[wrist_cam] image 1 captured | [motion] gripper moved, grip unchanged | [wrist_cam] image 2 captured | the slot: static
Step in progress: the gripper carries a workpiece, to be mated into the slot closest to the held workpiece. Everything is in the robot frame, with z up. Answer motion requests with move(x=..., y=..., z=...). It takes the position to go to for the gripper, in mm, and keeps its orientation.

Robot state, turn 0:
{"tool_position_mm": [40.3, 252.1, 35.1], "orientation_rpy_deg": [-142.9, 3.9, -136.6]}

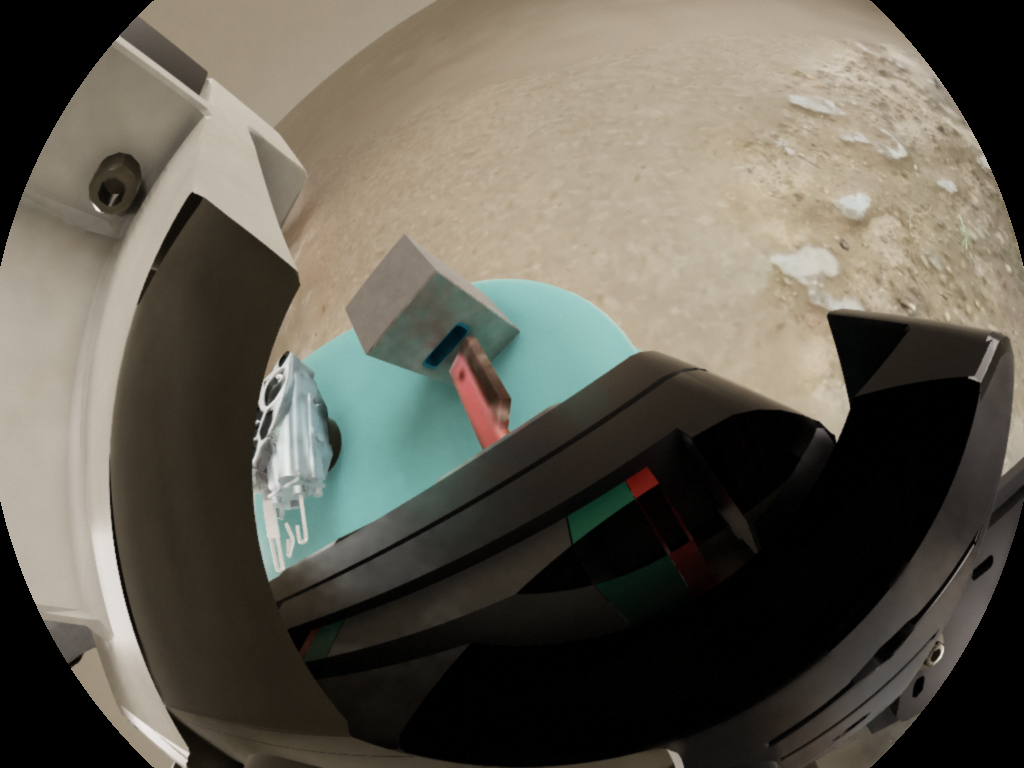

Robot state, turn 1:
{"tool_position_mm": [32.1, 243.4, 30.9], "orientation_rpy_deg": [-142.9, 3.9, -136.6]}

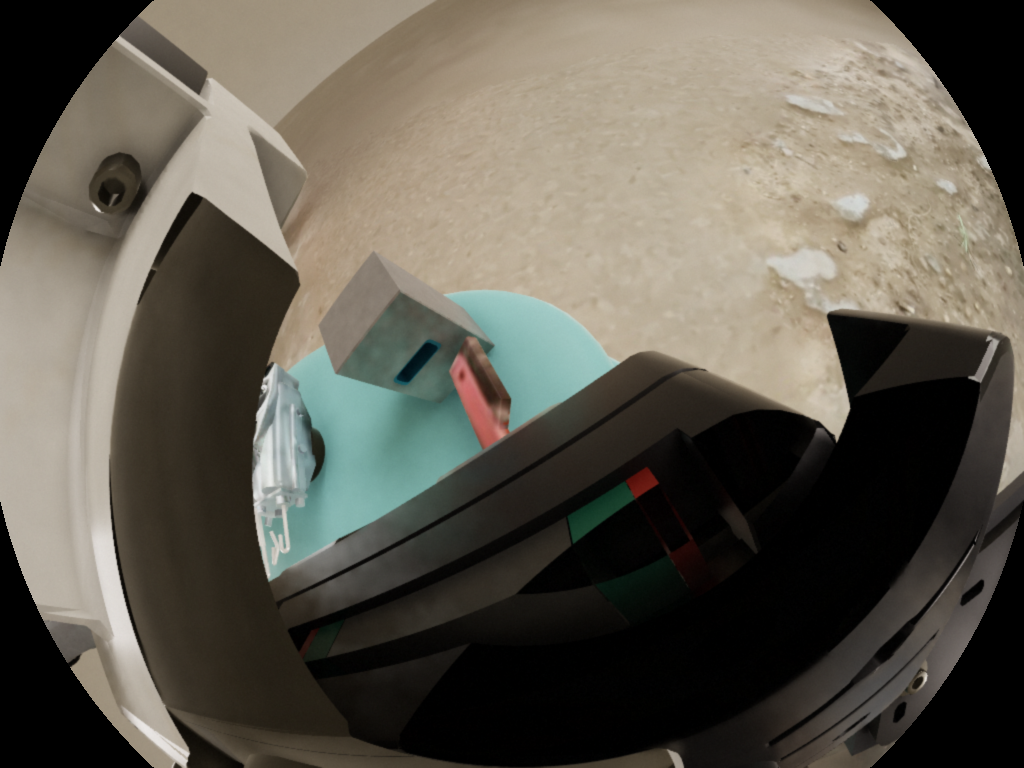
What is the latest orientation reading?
[-142.9, 3.9, -136.6]
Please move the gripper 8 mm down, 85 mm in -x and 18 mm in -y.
move(x=-52.9, y=225.4, z=22.9)
